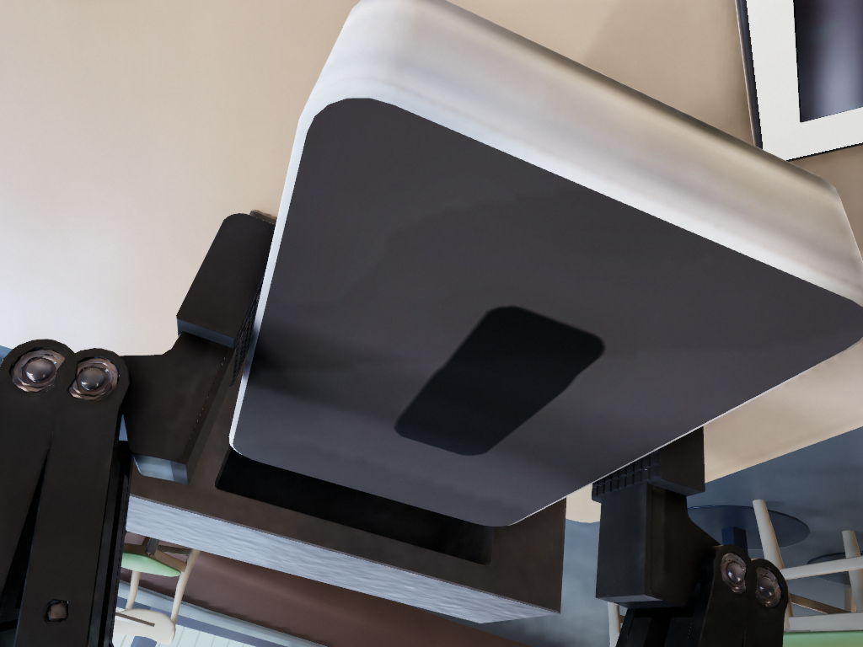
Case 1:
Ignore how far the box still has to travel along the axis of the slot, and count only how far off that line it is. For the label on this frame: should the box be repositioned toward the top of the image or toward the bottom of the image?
Bottom
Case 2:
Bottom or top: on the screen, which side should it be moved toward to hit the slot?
bottom
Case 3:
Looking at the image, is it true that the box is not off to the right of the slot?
Yes
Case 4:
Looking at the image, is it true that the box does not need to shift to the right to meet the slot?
No
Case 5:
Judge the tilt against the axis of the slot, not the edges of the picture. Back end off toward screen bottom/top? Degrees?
Toward screen top, 3°
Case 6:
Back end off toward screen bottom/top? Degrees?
Toward screen top, 3°
